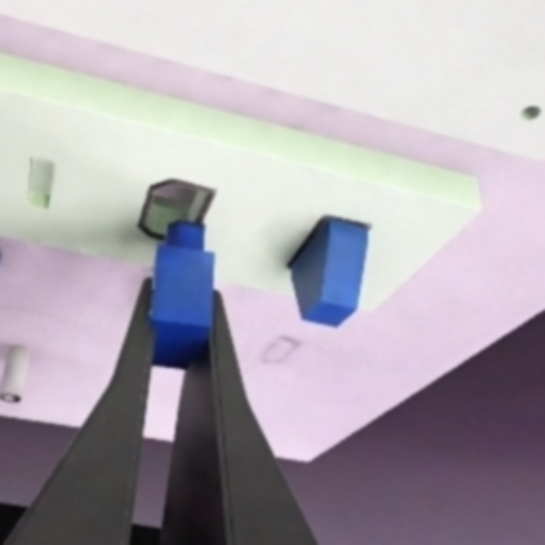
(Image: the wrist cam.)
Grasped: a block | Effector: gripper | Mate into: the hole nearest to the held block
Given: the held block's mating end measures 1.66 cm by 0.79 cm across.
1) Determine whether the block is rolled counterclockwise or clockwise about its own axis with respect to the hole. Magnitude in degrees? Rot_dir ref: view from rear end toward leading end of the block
counterclockwise, 6°
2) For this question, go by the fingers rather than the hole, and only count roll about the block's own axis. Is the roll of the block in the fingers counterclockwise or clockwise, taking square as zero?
counterclockwise
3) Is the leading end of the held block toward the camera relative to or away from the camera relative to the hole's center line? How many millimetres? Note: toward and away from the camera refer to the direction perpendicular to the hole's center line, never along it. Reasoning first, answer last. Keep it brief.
Leading end at [181, 242], hole at [173, 213]
Gap along the axis ≈ 4.3 mm
Pushed straight in, it lands at [183, 227]
Its miss has a component of 13.1 px away from the camera
Scale that way ≈ 2.63 px/mm
Offset = 13.1 / 2.63 = 5.0 mm
=> away, 5.0 mm
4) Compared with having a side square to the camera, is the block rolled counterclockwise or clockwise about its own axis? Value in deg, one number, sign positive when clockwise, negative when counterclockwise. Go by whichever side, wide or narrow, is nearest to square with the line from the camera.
6
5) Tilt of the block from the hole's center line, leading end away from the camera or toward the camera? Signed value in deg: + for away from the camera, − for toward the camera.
1
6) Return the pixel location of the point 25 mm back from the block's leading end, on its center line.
[174, 341]
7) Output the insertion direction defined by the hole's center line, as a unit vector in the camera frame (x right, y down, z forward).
[0.07, -0.88, 0.47]
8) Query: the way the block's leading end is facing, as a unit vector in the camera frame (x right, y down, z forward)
[0.04, -0.87, 0.49]
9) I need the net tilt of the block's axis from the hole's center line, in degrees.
2°
